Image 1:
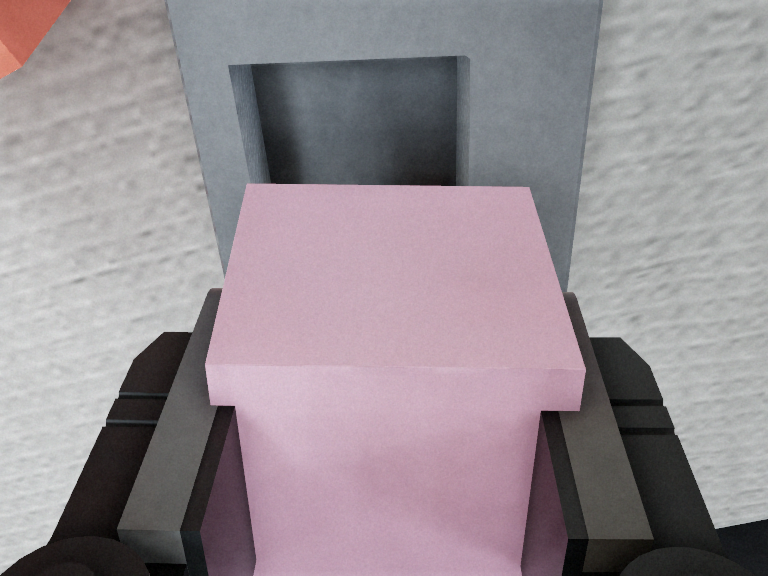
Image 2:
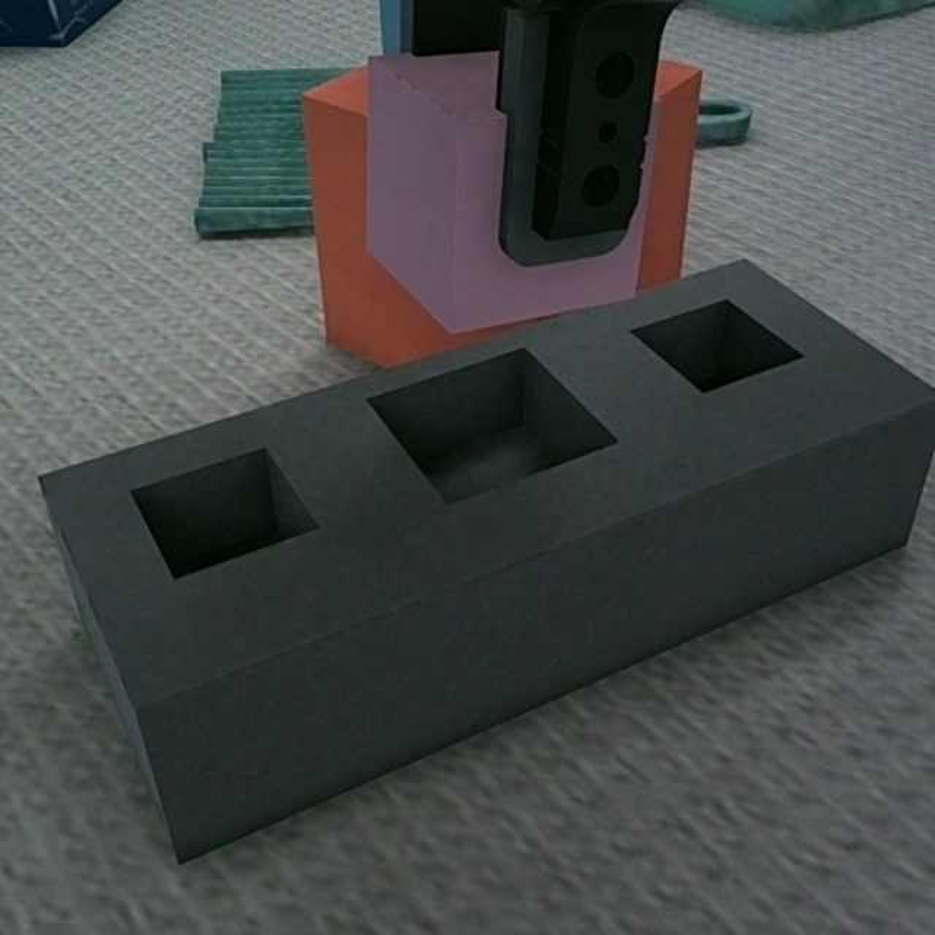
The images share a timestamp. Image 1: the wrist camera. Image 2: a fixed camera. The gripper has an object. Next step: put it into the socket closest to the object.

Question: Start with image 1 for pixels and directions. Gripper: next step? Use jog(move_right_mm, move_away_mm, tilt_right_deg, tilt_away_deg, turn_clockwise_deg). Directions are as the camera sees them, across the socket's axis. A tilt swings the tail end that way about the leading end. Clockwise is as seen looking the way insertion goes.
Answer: jog(-4.3, -0.5, 3, 6, -2)

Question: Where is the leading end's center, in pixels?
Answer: (391, 301)

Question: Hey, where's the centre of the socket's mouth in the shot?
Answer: (357, 165)

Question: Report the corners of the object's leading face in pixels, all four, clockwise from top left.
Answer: (247, 183), (533, 182), (512, 402), (273, 400)

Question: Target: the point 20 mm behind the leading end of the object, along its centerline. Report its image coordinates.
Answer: (388, 401)

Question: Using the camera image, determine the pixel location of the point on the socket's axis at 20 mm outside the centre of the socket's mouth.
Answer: (358, 235)

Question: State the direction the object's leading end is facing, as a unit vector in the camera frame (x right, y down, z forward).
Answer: [0.02, -0.56, 0.83]

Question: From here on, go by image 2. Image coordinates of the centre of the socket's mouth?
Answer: (489, 419)

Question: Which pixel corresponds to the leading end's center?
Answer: (498, 273)

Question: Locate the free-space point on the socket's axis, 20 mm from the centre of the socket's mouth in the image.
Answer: (489, 332)

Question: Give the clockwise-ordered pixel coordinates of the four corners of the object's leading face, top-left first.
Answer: (364, 248), (537, 222), (639, 298), (450, 334)

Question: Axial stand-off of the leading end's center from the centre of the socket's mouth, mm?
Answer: 35 mm

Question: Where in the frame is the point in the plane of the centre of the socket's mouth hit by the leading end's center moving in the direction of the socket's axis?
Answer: (497, 432)

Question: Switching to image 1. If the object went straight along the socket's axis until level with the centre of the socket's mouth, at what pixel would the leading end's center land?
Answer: (383, 167)
